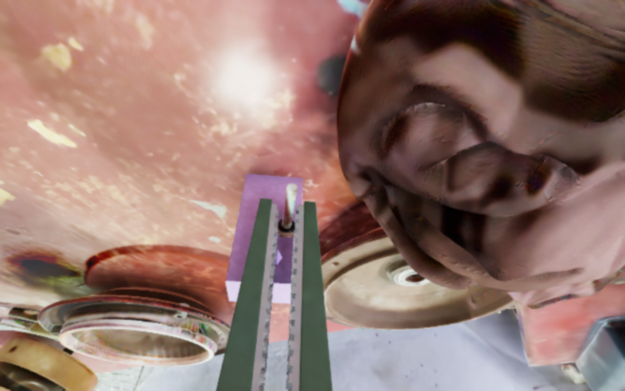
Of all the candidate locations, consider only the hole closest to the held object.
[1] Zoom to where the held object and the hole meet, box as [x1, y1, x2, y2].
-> [220, 150, 340, 270]
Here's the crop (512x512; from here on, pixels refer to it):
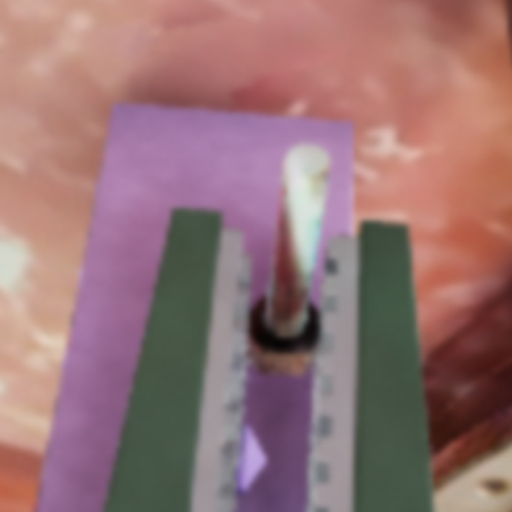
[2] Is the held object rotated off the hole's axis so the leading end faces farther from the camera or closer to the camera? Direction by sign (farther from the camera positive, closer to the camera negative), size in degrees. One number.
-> -4
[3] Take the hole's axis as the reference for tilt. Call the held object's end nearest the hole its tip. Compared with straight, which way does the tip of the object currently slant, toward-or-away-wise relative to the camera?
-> Toward the camera
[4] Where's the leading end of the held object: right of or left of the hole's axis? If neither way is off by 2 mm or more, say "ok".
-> right
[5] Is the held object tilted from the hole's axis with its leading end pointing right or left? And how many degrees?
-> 1° right
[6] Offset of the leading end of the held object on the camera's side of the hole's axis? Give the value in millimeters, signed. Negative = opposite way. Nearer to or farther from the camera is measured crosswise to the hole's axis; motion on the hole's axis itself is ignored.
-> -2.5
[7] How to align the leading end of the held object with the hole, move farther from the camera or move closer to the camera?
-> closer
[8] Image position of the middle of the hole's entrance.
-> (221,457)
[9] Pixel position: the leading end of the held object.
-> (282,346)
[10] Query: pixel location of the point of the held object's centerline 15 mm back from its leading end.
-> (291,248)
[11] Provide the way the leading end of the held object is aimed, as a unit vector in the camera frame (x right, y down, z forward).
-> [-0.12, 0.71, 0.70]
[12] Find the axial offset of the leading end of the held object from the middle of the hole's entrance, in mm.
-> 19.4
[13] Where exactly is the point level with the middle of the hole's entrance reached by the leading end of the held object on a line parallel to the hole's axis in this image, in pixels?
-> (271,441)
